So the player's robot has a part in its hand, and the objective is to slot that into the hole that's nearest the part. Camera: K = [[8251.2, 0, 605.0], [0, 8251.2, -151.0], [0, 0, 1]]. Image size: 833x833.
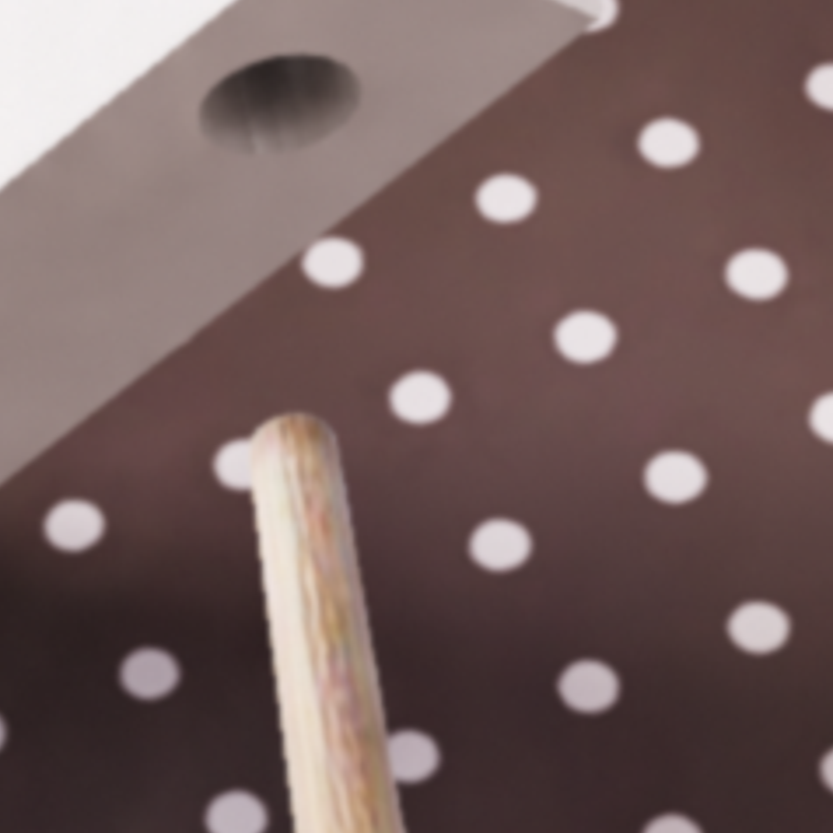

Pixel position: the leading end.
(291,438)

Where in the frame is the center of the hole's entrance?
(279,105)

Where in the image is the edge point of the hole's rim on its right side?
(361,85)

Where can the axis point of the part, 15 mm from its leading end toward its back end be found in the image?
(323,652)

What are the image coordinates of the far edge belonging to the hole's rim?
(290,151)

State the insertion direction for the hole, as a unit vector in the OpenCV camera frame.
[-0.22, -0.78, 0.59]

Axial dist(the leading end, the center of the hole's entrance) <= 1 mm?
no

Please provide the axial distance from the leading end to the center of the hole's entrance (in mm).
21.9

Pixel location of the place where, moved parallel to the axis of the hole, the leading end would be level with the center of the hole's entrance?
(213,117)

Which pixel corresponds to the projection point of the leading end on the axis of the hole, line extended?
(359,425)

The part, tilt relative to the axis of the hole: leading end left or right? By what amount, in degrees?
4° right

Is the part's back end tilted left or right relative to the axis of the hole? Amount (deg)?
4° left

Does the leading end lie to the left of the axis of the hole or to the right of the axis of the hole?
left

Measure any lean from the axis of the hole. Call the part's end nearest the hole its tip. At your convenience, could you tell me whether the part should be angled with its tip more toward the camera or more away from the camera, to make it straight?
Toward
